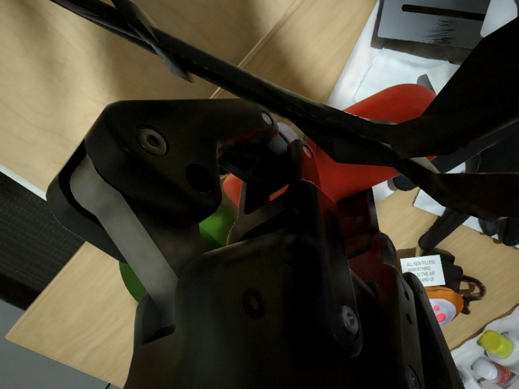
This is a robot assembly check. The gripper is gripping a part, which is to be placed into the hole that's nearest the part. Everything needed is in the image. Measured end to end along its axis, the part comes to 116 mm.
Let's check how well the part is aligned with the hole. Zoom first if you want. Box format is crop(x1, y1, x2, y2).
crop(140, 0, 400, 260)
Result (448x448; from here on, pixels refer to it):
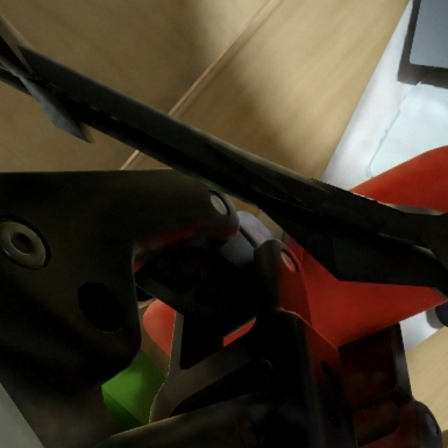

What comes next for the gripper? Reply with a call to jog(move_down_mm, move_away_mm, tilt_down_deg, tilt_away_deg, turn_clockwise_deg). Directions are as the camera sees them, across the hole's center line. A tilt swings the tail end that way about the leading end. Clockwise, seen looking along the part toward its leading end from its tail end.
jog(14.2, -27.4, -1, 4, 0)

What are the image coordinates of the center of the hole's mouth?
(103, 424)

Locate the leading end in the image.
(185, 346)

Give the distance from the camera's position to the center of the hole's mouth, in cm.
19.3 cm

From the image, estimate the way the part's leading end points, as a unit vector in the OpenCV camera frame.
[-0.65, 0.30, 0.70]

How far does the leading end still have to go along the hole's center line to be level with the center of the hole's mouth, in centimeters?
2.76 cm

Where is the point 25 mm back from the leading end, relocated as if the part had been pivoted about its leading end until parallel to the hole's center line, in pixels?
(233, 322)

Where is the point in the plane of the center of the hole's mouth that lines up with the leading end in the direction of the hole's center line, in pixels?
(140, 367)
